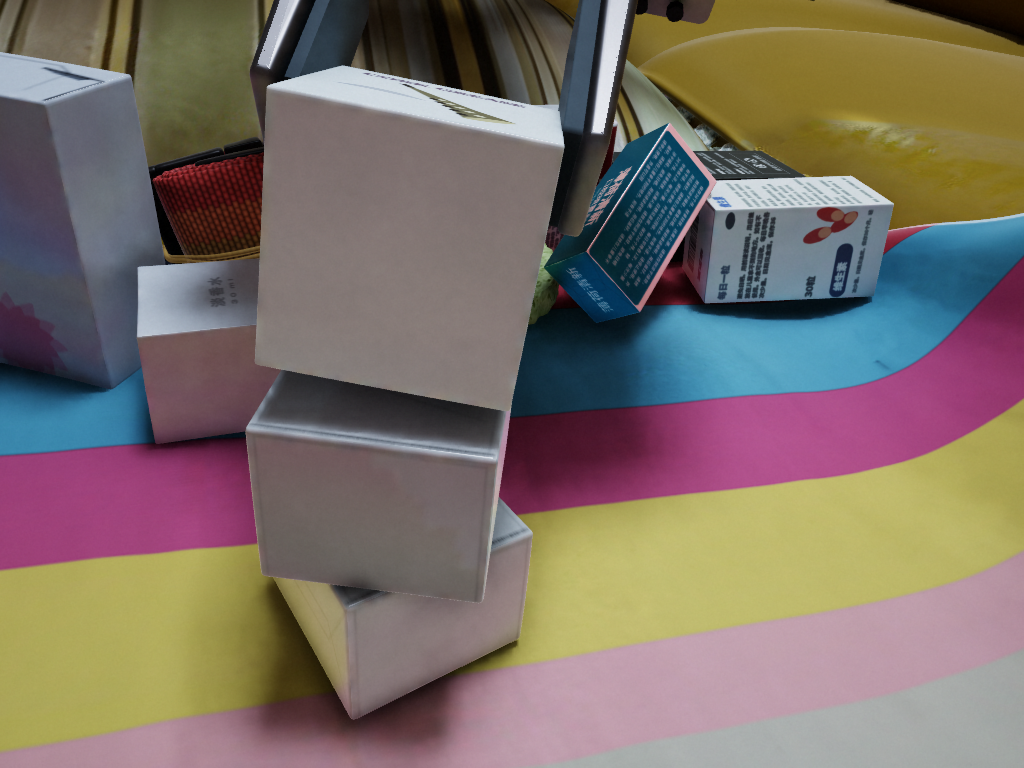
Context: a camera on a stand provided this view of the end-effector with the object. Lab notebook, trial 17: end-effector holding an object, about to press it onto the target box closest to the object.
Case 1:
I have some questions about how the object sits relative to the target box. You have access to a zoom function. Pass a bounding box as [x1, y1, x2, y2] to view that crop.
[100, 40, 650, 590]
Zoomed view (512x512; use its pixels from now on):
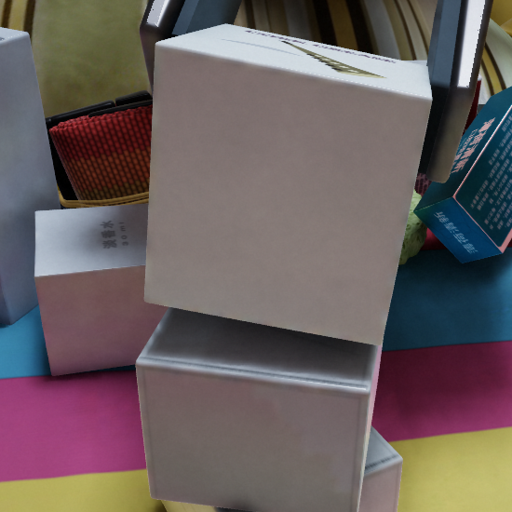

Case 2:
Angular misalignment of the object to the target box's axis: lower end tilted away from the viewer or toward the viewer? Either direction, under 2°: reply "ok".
toward

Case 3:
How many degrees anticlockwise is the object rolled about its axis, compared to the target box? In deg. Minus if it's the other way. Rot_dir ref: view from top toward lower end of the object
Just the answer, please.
1

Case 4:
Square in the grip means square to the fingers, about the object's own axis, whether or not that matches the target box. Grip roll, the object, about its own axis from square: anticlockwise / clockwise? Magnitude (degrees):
0°

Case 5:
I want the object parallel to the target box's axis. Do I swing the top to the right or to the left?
left

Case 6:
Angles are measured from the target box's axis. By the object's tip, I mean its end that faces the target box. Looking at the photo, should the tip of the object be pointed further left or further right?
It should be pointed further right.

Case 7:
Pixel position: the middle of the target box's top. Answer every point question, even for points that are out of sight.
(279, 303)

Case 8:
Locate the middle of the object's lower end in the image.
(283, 278)

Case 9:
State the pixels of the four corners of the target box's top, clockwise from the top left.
(208, 236), (393, 258), (374, 391), (131, 362)

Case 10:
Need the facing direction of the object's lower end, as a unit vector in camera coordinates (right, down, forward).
[-0.18, 0.88, 0.44]

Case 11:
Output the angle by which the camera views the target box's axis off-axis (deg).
57

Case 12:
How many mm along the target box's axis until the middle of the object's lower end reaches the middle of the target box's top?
5 mm

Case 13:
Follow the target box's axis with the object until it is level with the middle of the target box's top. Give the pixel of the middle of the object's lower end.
(282, 302)

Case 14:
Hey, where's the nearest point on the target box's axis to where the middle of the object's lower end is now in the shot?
(280, 280)

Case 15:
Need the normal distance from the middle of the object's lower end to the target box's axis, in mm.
1
